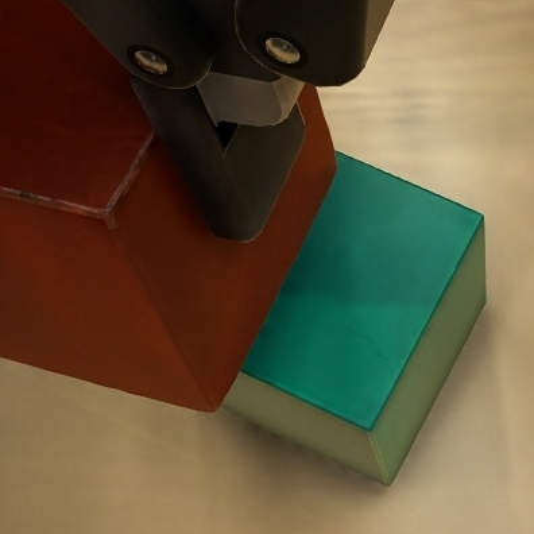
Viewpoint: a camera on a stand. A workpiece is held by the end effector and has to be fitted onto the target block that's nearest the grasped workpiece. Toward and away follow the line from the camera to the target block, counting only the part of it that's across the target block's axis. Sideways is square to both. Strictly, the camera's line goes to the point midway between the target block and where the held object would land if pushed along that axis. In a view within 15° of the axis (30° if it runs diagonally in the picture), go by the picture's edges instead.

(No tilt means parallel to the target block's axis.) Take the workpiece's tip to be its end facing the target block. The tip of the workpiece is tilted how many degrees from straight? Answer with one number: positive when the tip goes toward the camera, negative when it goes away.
+14°

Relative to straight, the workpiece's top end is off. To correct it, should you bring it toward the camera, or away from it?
toward

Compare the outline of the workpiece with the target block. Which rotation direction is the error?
Counterclockwise

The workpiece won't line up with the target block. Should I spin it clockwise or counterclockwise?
Spin it 8° clockwise.

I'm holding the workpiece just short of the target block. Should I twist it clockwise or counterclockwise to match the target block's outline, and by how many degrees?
Clockwise, 8 degrees.

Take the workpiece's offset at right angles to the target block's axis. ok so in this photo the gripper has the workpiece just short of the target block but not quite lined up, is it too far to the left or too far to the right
too far to the left

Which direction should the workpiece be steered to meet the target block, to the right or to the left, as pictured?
It should be steered to the right.
